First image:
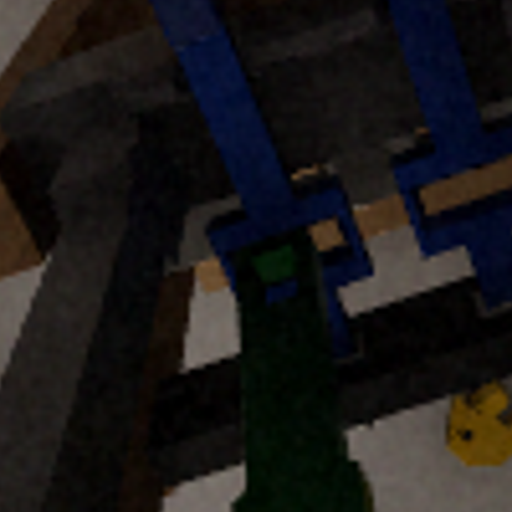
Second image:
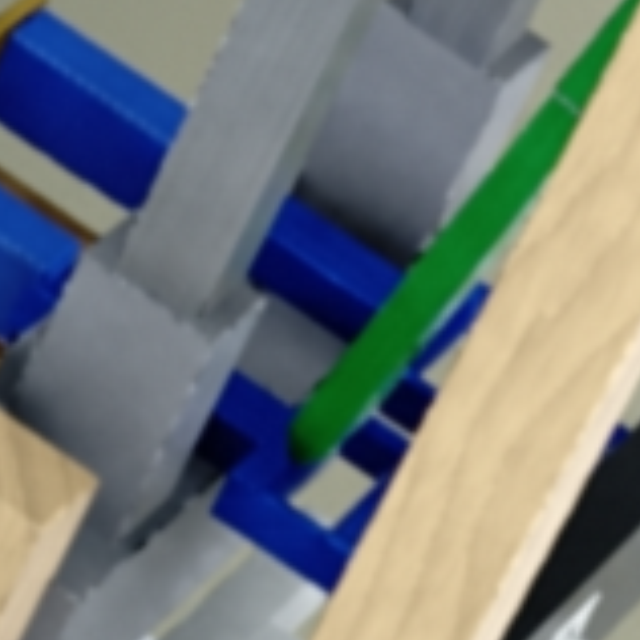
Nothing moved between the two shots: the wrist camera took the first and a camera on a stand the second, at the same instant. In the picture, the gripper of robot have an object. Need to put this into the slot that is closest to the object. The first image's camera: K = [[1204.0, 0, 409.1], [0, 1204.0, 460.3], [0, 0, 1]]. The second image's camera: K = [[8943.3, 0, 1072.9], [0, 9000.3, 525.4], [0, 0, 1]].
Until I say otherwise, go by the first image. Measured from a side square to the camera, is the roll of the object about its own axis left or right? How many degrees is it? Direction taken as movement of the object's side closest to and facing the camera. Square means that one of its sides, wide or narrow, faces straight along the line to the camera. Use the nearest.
left, 17.4°

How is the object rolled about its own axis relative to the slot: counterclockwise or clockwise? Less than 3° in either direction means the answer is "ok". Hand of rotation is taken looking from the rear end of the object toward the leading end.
ok

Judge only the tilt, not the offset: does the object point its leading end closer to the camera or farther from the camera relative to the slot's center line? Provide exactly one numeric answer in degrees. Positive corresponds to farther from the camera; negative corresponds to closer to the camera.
-8.6

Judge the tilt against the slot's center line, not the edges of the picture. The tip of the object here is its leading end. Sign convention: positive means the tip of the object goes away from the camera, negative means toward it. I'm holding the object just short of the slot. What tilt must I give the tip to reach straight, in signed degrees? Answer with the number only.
8.6

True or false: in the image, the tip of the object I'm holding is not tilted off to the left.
False

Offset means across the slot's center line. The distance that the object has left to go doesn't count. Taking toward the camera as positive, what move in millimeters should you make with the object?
-3.2 mm

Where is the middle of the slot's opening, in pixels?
(291, 255)

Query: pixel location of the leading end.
(275, 239)

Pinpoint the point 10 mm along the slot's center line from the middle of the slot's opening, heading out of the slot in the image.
(291, 282)

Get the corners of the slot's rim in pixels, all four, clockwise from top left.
(229, 254), (337, 216), (352, 256), (247, 293)

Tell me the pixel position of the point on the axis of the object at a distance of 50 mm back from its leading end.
(297, 454)

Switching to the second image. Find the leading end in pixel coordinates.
(312, 442)

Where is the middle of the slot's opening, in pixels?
(343, 470)

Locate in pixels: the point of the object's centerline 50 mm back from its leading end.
(568, 119)

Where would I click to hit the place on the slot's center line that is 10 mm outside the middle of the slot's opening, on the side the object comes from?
(380, 397)

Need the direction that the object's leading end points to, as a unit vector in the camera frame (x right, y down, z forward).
[-0.55, 0.62, 0.57]

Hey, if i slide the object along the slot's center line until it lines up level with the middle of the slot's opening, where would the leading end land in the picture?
(306, 453)

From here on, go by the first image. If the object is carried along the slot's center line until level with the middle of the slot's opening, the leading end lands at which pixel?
(275, 235)

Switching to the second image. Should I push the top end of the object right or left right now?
Left
